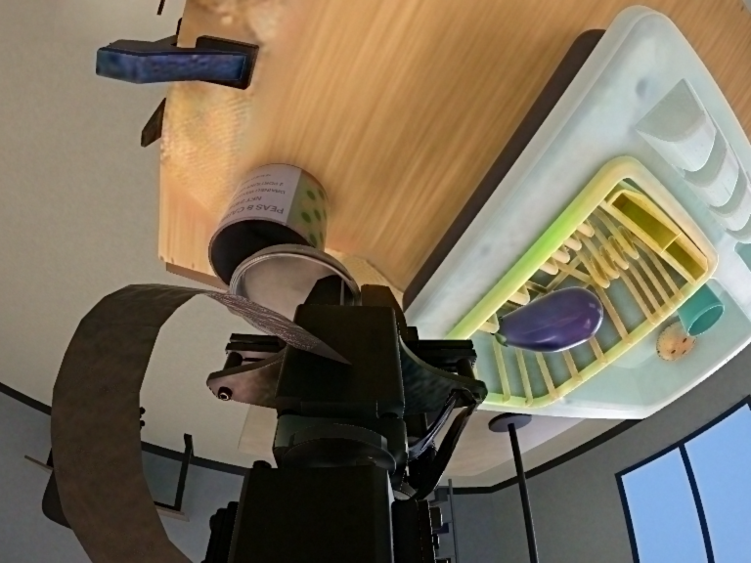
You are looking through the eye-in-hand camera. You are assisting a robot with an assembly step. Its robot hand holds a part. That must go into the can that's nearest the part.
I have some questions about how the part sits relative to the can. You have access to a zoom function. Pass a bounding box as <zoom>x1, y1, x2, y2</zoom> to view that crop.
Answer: <zoom>170, 120, 470, 420</zoom>
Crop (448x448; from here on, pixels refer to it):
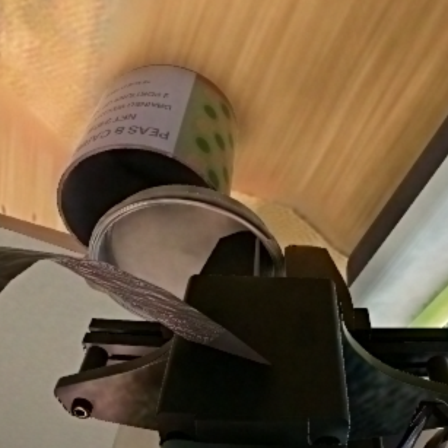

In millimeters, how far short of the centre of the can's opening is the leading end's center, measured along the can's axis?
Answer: 15.0 mm

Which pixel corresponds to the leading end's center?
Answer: (188, 252)

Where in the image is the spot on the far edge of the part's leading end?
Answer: (174, 303)

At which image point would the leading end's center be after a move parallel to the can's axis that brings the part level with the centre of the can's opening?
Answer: (194, 221)

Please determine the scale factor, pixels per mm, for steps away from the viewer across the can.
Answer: 2.0

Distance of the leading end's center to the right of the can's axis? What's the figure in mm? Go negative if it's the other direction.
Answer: 19.5

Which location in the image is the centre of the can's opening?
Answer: (139, 216)

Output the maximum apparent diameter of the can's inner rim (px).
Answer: 164 px

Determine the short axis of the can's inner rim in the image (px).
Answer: 118 px

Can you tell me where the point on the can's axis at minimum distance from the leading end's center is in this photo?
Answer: (131, 246)

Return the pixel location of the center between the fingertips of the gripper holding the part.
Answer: (271, 261)

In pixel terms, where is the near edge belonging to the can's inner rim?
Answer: (152, 151)

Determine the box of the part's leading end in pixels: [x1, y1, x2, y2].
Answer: [104, 184, 275, 306]
